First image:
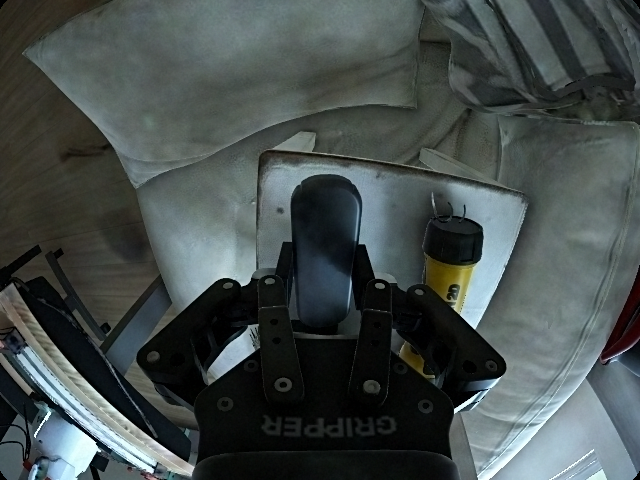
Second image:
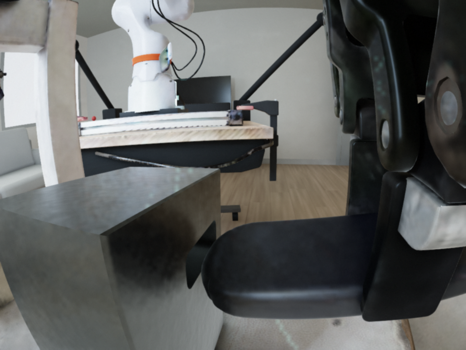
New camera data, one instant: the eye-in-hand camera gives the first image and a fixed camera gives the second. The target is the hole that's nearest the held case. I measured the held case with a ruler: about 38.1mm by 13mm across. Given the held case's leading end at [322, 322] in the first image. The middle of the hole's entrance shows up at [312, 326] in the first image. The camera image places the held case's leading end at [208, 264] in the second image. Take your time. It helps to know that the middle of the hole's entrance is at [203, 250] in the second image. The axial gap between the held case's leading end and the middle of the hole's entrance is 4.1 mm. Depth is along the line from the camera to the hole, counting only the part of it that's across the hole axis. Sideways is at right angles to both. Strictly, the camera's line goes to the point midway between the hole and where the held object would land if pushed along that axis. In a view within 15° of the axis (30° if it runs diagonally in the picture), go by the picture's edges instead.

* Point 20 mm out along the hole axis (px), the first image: [309, 306]
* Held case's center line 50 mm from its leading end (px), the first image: [324, 272]
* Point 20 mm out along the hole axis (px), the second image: [255, 254]
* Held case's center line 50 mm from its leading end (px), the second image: [356, 259]
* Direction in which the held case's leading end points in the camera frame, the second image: [-0.95, 0.09, 0.30]
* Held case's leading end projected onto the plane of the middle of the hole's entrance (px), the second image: [197, 262]
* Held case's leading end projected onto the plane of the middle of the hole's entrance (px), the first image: [323, 326]

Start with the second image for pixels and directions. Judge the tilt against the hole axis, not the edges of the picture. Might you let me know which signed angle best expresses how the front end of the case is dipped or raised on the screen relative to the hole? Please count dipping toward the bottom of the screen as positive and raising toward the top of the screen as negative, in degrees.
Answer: +4.0°

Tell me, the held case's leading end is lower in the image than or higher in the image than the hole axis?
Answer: Lower

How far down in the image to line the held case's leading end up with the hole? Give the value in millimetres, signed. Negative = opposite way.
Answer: -5

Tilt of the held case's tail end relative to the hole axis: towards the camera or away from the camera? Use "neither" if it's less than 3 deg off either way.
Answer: Towards

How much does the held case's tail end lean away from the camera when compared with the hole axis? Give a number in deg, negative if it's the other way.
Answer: -9.3

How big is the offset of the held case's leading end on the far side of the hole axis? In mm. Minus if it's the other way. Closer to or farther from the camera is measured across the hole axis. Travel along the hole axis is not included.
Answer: -7

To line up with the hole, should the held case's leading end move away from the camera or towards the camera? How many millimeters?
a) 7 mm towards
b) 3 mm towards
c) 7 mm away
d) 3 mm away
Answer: c

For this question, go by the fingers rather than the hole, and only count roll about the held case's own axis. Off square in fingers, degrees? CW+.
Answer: -7.0°

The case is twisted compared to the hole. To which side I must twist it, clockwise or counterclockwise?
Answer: Clockwise

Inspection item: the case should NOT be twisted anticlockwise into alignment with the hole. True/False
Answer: True
